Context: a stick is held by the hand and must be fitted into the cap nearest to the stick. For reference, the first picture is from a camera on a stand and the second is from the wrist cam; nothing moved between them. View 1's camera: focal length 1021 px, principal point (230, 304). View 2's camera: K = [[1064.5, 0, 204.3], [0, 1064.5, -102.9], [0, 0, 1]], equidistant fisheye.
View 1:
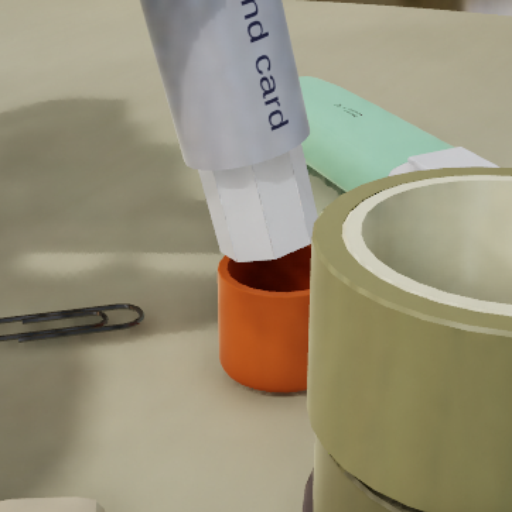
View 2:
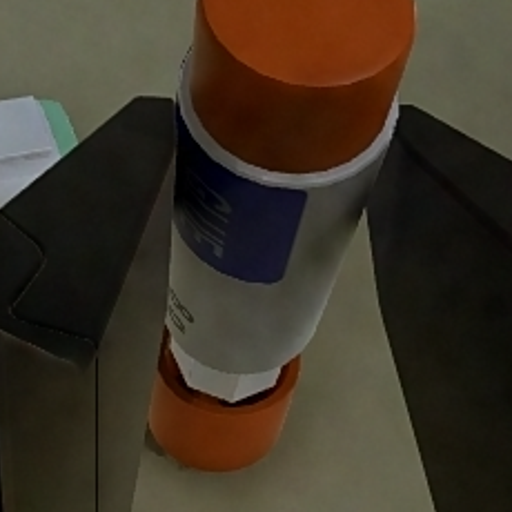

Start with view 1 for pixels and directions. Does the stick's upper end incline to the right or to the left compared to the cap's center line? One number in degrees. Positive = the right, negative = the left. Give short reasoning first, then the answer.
Bottom at (270, 239)
30 mm back along its center line: (226, 63)
If it were straight, that would be at (271, 59)
The difference has a component of 45.4 px to the left
At about 6.57 px/mm, that's 45.4 / 6.57 = 6.9 mm
Its upper end leans asin(6.9 / 30) = 13° that way, so its bottom points to the right
=> -13
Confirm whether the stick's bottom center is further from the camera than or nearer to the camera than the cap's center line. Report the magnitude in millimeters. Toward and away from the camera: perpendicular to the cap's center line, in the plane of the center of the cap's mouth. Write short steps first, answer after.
View 1: bottom at (270, 239), cap at (281, 266)
View 2: bottom at (230, 347), cap at (228, 355)
Let g be the gap along the axis, d the offset away from view 1's camera, and s the offset to the right in view 1
s ≈ -1.9 mm
In view 1 it looks 4.6 mm out along the axis: 0.9 g + 0.44 d = 4.6
In view 2 it looks 0.0 mm across the axis (right is positive): -0.99 d - 0.12 s = 0.0
Solving: g = 5.0 mm, d = 0.2 mm
=> Further, 0.2 mm
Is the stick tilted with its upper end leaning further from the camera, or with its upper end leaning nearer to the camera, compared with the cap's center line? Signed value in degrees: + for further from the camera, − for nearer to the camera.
1
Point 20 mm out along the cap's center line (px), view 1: (283, 153)
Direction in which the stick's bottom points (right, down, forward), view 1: [0.24, 0.87, 0.44]
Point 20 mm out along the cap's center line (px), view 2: (245, 272)
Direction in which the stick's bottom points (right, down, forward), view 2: [-0.06, 0.71, 0.70]
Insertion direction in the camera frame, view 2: [-0.10, 0.85, 0.52]
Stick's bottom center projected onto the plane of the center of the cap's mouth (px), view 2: (226, 365)
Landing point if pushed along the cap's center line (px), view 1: (269, 266)
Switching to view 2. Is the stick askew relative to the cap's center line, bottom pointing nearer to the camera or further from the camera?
Further
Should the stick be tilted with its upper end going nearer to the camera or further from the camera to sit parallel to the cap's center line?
Further
